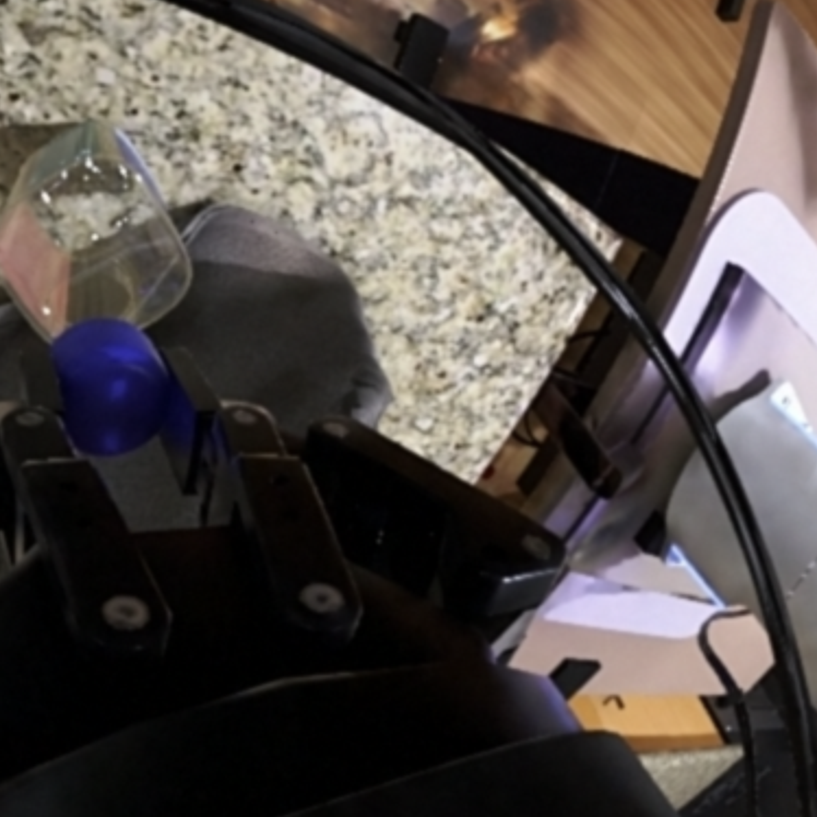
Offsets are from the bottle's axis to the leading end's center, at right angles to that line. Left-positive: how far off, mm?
-2.6 mm
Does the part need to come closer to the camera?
Yes.
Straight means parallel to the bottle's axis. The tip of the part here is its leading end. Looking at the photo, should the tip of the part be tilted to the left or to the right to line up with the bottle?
To the right.
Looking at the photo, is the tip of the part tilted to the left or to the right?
To the left.
